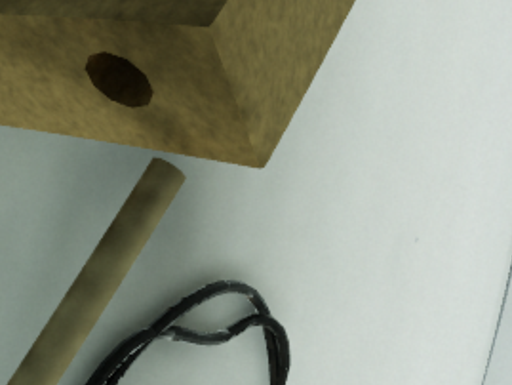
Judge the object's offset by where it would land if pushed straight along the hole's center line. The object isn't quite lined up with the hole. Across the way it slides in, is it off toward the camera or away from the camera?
away

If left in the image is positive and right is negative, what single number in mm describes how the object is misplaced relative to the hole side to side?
-10 mm

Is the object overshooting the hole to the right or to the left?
right

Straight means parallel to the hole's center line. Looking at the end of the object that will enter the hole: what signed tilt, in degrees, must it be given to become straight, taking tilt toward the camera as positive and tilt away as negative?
-15°

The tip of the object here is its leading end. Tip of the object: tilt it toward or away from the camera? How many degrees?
Away, 15°

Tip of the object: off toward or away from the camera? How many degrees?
Toward, 15°
